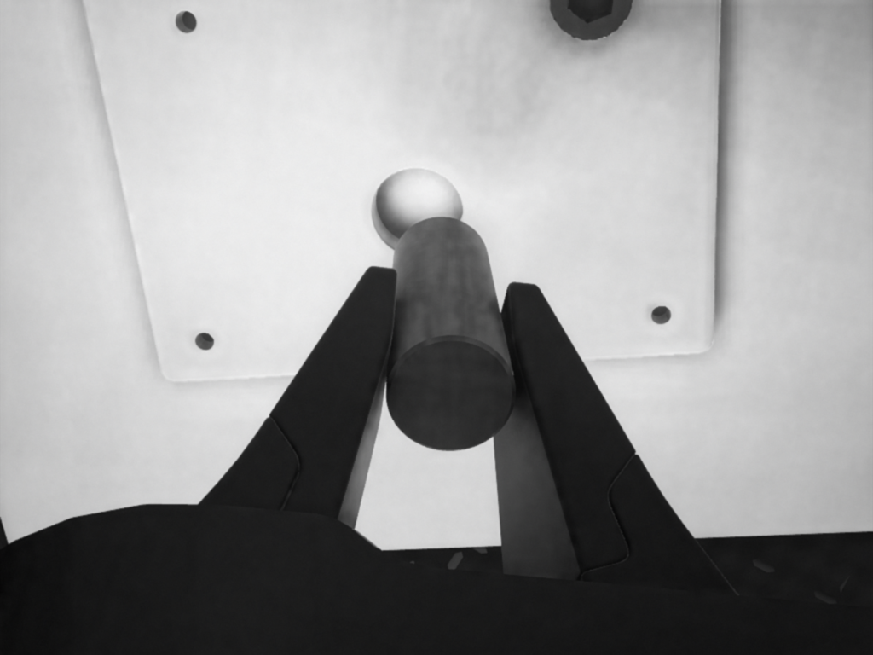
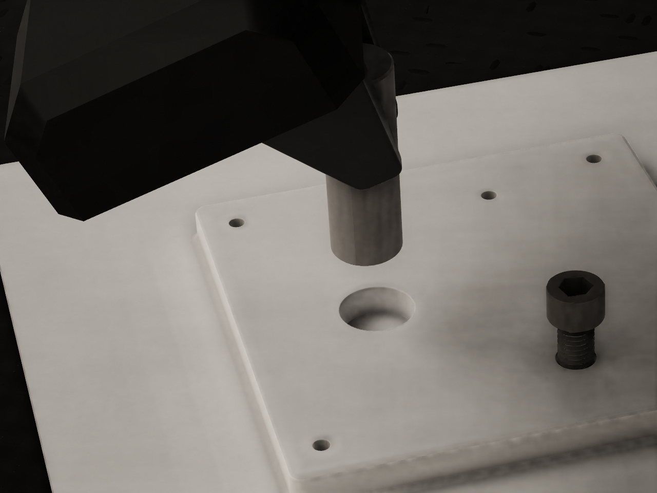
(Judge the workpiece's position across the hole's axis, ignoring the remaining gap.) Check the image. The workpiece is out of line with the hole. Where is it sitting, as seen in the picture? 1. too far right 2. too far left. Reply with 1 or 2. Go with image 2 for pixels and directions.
2
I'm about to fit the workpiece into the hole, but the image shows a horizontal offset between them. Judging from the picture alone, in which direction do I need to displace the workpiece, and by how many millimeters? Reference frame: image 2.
Right, 1.4 mm.
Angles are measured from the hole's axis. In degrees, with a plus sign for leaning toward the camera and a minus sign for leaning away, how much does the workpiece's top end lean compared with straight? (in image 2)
+5°
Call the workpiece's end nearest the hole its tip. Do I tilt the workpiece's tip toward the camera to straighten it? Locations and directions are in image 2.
Yes.
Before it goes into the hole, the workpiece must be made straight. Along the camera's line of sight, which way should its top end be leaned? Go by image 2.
Away from the camera
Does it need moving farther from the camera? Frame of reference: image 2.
Yes.
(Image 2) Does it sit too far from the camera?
No.
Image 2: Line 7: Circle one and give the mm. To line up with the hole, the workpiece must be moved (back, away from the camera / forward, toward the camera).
Back, away from the camera, 5.8 mm
